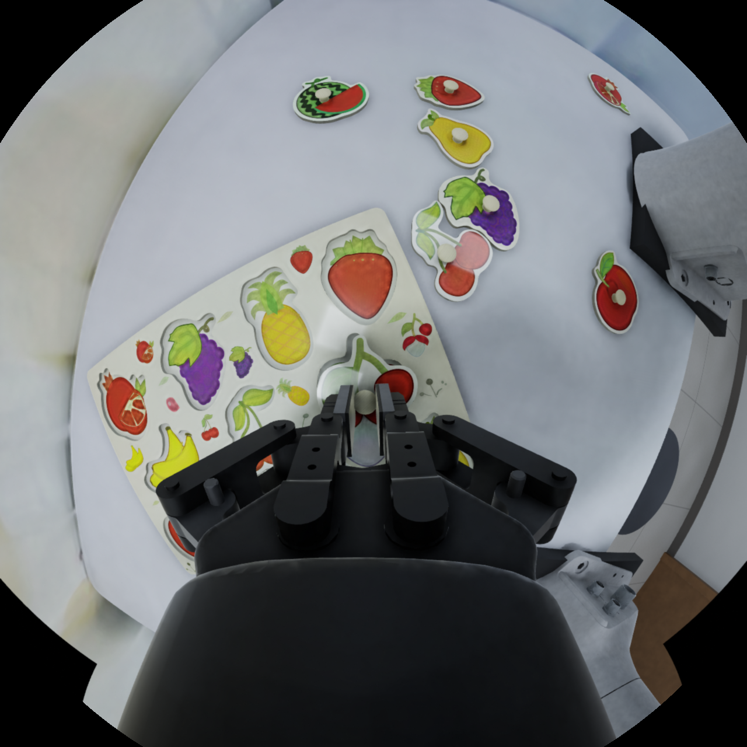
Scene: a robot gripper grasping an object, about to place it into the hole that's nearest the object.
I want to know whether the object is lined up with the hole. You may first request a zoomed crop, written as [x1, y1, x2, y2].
[260, 270, 480, 490]
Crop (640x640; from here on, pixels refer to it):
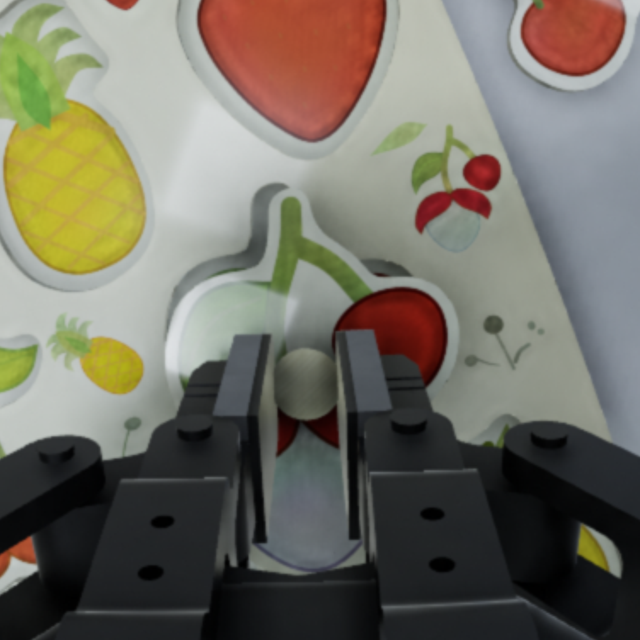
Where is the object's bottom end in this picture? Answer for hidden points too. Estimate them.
(299, 393)
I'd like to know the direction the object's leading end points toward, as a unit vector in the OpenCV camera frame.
[-0.01, -0.02, 1.00]
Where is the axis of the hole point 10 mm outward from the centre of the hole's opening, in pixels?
(282, 373)
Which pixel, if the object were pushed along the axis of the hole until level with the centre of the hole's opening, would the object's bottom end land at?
(302, 368)
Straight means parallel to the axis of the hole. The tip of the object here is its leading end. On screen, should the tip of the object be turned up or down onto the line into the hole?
up
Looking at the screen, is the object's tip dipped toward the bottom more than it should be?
Yes
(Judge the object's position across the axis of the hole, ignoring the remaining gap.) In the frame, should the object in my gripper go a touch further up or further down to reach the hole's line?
up
